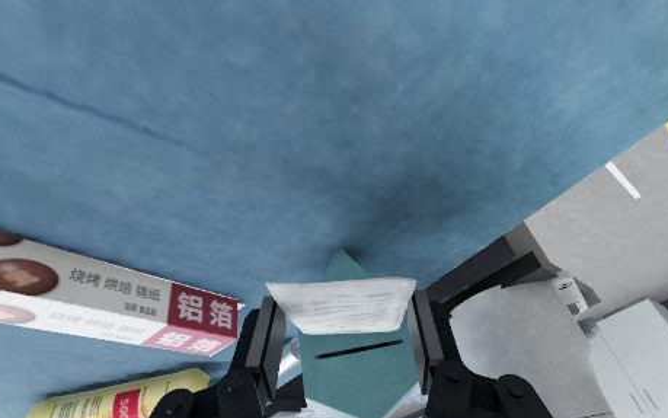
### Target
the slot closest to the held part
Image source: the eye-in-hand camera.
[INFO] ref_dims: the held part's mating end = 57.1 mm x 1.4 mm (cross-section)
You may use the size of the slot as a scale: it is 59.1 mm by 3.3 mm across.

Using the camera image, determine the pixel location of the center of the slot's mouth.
(359, 349)
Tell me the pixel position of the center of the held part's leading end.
(350, 332)
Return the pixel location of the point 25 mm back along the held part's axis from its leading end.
(349, 323)
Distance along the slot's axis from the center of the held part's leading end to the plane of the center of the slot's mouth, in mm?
Hard to tell at this size: roughly 29 to 57 mm. A closer look would settle it.
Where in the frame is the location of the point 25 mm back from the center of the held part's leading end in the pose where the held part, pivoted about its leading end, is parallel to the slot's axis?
(351, 314)
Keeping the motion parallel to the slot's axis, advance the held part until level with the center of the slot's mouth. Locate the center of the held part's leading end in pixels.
(350, 359)
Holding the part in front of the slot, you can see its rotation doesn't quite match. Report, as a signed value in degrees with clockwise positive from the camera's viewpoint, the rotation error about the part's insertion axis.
+9 degrees
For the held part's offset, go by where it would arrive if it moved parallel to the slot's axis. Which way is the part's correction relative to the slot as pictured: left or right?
Right
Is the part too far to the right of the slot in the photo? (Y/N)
N
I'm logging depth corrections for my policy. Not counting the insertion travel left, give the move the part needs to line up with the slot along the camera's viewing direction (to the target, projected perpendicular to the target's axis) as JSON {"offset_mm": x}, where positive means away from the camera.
{"offset_mm": 7.7}
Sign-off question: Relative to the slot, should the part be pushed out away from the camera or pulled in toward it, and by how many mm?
Out away from the camera, 7.7 mm
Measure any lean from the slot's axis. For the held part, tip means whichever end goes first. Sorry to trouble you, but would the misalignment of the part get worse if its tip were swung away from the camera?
Yes
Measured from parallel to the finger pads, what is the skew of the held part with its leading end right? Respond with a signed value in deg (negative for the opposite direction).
0
